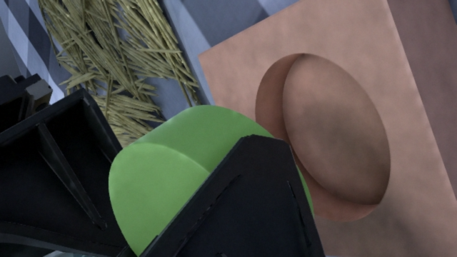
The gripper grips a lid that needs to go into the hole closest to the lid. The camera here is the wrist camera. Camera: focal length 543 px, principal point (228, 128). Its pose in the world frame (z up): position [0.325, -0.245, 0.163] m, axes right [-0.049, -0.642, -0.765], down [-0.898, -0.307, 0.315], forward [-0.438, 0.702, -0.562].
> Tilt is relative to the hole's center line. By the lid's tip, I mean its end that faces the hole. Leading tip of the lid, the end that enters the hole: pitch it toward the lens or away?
Toward the lens
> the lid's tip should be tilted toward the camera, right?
yes
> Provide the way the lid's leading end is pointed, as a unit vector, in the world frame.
[0.07, 0.23, -0.97]
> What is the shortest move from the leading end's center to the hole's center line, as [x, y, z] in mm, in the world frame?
[1.7, 1.4, 0.0]
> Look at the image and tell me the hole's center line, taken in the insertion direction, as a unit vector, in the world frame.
[0.00, 0.00, -1.00]
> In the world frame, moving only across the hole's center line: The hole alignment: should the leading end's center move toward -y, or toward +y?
+y
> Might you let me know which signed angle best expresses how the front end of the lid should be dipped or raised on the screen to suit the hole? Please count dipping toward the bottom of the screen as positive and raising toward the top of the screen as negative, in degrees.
+11°
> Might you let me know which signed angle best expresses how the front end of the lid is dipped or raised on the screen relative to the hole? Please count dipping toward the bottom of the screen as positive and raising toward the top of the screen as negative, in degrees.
-11°
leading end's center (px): (232, 188)
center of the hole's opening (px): (315, 139)
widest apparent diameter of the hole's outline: 179 px
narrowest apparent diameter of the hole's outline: 121 px
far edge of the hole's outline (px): (268, 163)
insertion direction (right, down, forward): [0.76, -0.32, 0.56]
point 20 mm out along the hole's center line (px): (267, 162)
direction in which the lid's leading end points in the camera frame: [0.59, -0.44, 0.68]
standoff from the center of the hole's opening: 34 mm
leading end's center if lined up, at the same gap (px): (228, 181)
